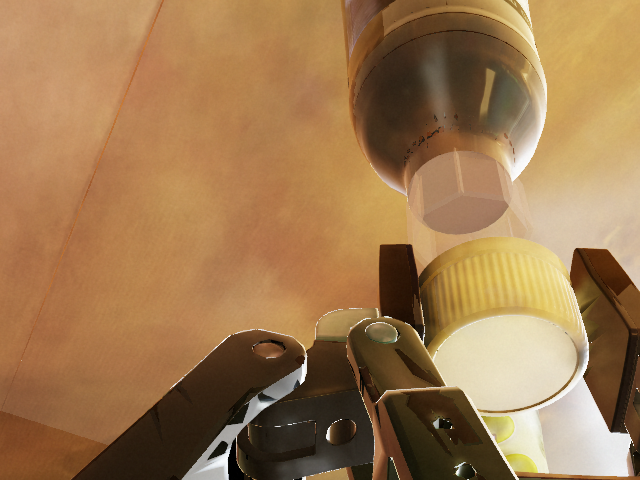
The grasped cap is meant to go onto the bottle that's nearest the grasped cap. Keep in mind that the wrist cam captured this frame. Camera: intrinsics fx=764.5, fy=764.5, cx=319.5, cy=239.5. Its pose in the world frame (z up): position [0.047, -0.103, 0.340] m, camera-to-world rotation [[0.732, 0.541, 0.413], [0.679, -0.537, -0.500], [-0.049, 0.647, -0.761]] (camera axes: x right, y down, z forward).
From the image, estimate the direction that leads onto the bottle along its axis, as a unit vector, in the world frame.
[0.00, 0.00, -1.00]
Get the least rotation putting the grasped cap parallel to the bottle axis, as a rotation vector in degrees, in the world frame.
[1, 0, 0]
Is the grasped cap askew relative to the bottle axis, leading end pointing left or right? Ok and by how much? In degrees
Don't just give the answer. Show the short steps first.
Leading end at (490, 296)
20 mm back along its center line: (504, 369)
If it were straight, that would be at (503, 370)
The difference has a component of 1.4 px right
At about 5.33 px/mm, that's 1.4 / 5.33 = 0.3 mm
Its rear end leans asin(0.3 / 20) = 1° that way, so its leading end points left
Answer: 1° left
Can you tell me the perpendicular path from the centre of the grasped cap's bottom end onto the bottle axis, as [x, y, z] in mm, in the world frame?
[-4.3, -0.2, 0.0]
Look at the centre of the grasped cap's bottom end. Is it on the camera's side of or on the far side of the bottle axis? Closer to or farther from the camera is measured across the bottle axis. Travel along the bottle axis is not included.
Far side
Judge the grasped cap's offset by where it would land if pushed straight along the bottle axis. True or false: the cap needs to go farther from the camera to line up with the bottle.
False
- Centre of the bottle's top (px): (469, 239)
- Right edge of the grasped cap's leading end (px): (571, 284)
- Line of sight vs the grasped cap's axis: 45°
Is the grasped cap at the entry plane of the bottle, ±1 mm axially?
No
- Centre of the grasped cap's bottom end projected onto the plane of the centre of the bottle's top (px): (482, 249)
